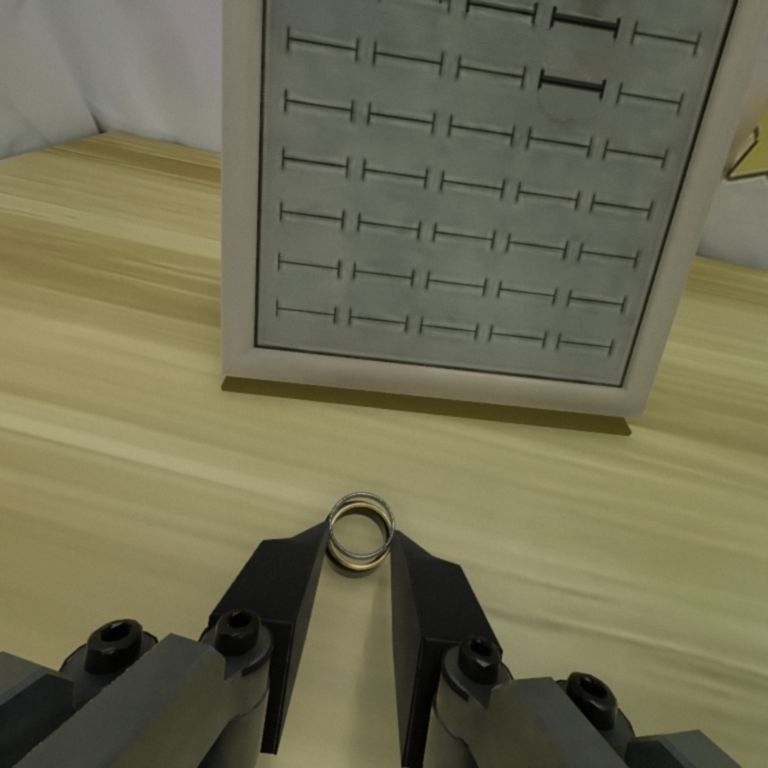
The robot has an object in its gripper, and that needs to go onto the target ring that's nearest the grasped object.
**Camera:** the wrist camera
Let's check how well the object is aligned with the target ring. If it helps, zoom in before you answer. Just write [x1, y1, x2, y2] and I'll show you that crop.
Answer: [300, 470, 420, 590]
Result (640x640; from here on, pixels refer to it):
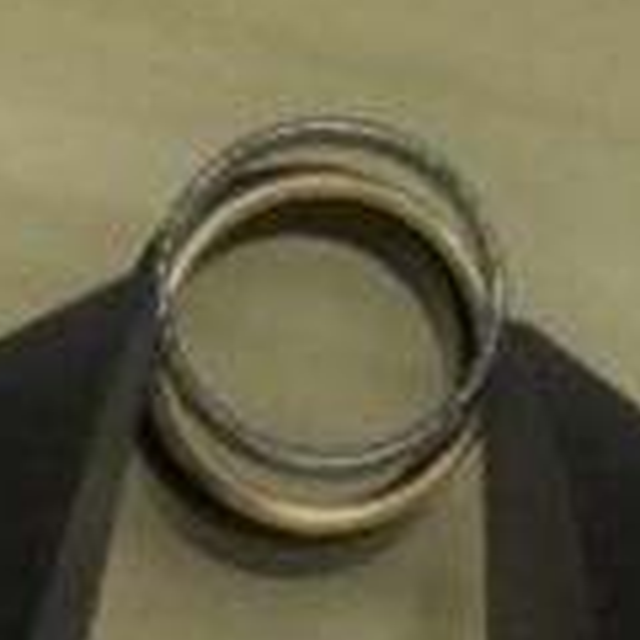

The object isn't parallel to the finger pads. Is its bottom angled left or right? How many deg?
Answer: Unclear from this view: probably between 10° left and 21° right. I'd look again from closer, or from another side.
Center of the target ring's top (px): (327, 334)
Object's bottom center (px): (327, 298)
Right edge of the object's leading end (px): (499, 337)
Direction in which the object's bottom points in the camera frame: [-0.12, 0.68, 0.72]
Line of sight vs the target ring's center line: 22°
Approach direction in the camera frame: [-0.13, 0.69, 0.71]
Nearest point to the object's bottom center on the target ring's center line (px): (331, 315)
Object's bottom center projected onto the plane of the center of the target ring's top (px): (323, 317)
